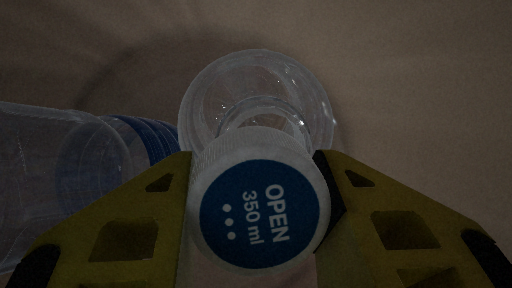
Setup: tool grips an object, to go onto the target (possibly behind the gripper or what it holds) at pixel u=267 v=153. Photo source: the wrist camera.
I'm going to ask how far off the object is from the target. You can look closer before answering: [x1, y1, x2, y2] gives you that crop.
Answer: [100, 20, 360, 280]
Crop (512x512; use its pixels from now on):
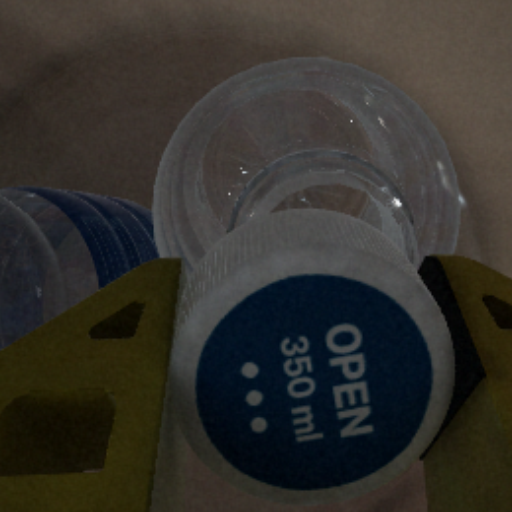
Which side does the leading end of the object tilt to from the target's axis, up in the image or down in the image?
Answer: up
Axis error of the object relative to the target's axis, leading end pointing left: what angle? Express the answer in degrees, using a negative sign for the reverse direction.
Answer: 2
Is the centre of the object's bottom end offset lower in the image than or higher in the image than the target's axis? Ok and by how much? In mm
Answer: lower, 5.0 mm
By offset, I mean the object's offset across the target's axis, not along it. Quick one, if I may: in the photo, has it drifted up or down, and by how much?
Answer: Down, 5.0 mm
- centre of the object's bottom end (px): (303, 329)
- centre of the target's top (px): (329, 263)
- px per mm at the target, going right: 7.1
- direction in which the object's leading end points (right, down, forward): [-0.09, -0.29, 0.95]
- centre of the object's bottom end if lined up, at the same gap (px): (341, 288)
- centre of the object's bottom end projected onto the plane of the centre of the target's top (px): (297, 298)
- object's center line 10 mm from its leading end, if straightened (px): (309, 356)
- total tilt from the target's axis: 7°
